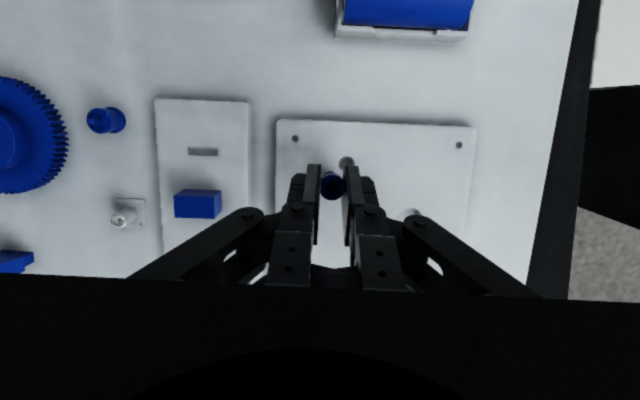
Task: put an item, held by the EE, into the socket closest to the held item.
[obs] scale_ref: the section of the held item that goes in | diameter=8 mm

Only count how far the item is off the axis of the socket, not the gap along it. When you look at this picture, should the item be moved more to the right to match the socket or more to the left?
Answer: right
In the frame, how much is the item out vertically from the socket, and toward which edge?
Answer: 7.2 mm, toward the bottom edge
